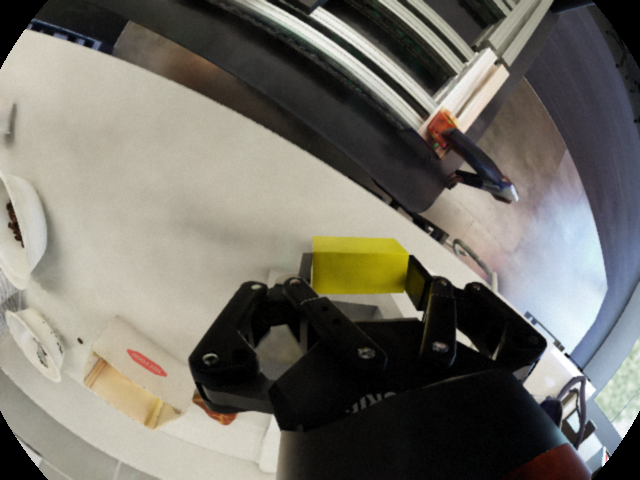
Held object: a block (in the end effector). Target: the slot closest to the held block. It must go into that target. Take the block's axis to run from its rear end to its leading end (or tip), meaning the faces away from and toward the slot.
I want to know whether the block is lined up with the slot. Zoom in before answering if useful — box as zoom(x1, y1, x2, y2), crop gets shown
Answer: zoom(260, 210, 450, 400)
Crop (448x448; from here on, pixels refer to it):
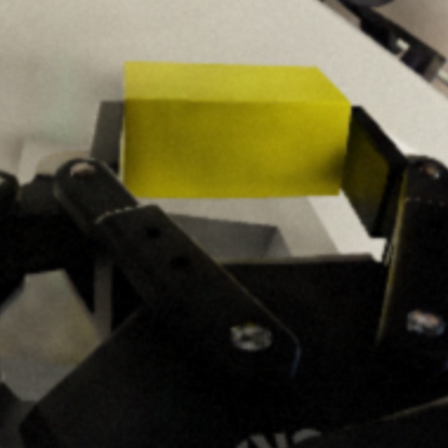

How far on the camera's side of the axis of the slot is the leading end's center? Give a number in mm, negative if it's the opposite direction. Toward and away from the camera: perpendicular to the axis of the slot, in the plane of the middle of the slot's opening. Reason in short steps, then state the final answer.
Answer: Leading end at (226, 173), slot at (202, 243)
Gap along the axis ≈ 26.2 mm
Pushed straight in, it lands at (202, 243)
Its miss has a component of 0.1 px away from the camera
Scale that way ≈ 1.79 px/mm
Offset = 0.1 / 1.79 = 0.1 mm
Answer: -0.1

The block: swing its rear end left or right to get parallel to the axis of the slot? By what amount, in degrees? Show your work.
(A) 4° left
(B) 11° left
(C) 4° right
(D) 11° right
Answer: Leading end at (226, 173)
20 mm back along its center line: (233, 111)
If it were straight, that would be at (246, 113)
The difference has a component of 13.2 px left
At about 3.57 px/mm, that's 13.2 / 3.57 = 3.7 mm
Its rear end leans asin(3.7 / 20) = 11° that way, so its leading end points right
Answer: D

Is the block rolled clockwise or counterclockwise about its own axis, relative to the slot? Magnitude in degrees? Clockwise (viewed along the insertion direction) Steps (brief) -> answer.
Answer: Across its leading end, its midline runs from (122, 172) to (325, 173)
Matched to the slot, that would run from (122, 175) to (323, 170)
So it's rolled about 4° clockwise
Answer: clockwise, 4°
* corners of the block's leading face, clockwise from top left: (122, 149), (312, 151), (340, 198), (121, 198)
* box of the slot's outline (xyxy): [102, 203, 305, 282]
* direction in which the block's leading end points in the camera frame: [-0.04, 0.94, 0.33]
